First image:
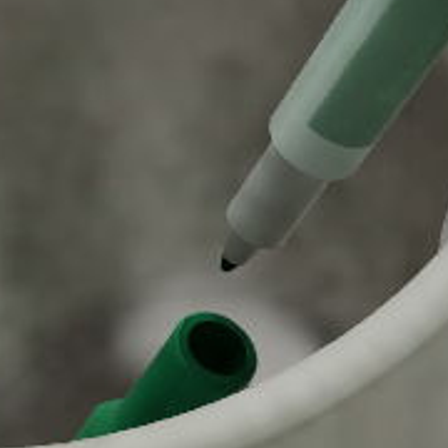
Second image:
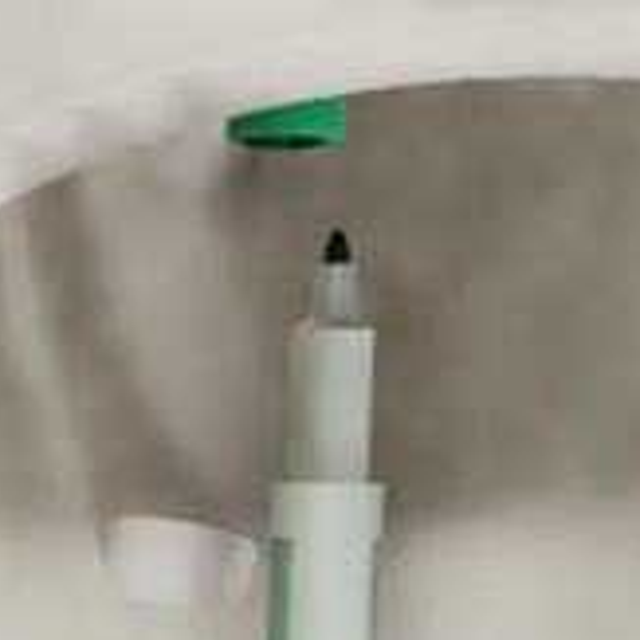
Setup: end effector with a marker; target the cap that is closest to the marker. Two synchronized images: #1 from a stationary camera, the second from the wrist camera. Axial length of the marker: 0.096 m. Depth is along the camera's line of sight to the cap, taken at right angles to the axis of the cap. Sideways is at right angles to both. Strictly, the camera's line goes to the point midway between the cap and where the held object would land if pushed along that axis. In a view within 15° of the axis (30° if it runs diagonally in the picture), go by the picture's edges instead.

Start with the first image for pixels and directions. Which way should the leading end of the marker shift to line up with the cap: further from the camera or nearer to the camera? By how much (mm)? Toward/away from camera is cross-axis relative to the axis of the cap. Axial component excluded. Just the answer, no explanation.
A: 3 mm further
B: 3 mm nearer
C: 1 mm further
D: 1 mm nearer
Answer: B
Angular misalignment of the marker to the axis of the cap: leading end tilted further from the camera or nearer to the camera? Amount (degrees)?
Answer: Nearer, 1 deg
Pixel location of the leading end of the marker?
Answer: (223, 270)
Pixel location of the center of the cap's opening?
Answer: (217, 347)
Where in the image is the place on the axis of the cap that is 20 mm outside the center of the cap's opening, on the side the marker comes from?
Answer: (297, 240)
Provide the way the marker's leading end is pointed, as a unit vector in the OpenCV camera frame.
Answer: [-0.37, 0.65, 0.66]
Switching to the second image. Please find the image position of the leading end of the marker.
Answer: (337, 229)
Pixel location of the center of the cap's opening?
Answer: (283, 141)
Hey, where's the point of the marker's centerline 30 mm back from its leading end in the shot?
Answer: (323, 577)
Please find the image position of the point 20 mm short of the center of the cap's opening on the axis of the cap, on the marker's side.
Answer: (271, 378)
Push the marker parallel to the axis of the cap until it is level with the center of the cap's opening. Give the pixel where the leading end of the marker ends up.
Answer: (343, 138)
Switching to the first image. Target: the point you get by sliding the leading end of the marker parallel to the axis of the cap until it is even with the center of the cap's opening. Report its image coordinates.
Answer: (196, 308)
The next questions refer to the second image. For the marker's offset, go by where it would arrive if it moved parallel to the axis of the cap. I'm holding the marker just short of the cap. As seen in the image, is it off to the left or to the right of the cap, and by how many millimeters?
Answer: To the right, 5 mm
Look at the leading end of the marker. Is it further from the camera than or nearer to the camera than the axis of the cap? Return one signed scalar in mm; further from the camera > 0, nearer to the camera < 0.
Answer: -2
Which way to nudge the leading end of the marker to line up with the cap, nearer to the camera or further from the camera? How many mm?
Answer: Further, 2 mm
